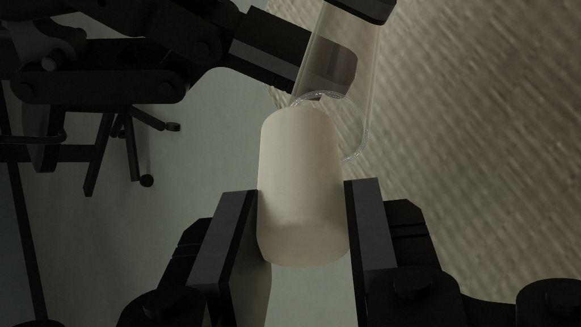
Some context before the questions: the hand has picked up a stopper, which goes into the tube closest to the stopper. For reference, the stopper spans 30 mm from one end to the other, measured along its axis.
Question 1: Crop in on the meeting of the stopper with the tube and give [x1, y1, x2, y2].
[150, 40, 410, 300]
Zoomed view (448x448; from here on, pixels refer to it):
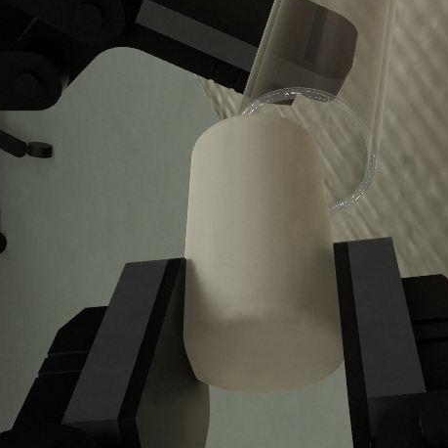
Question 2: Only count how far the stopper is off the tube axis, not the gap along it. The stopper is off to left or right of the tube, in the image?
Left
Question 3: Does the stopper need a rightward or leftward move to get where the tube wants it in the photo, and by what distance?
Rightward, 6.1 mm
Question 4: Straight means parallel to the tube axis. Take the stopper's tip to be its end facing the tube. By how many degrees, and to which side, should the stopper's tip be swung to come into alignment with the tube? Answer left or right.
13.9 degrees, right
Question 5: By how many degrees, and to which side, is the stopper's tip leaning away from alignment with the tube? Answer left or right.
13.9 degrees, left
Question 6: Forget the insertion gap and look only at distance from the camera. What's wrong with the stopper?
Too close to the camera.
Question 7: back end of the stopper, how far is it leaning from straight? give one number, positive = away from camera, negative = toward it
+16.6°
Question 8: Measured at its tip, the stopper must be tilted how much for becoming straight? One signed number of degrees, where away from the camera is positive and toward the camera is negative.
+16.6°
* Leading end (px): [255, 151]
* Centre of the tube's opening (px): [301, 158]
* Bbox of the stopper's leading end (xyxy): [191, 108, 318, 189]
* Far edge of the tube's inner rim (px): [286, 210]
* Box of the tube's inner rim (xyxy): [236, 100, 367, 213]
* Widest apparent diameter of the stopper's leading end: 127 px
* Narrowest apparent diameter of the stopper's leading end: 80 px
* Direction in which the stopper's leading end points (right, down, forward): [-0.02, -0.81, 0.59]
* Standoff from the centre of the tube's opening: 4.4 mm
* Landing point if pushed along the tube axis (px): [260, 133]
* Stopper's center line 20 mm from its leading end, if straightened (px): [227, 244]
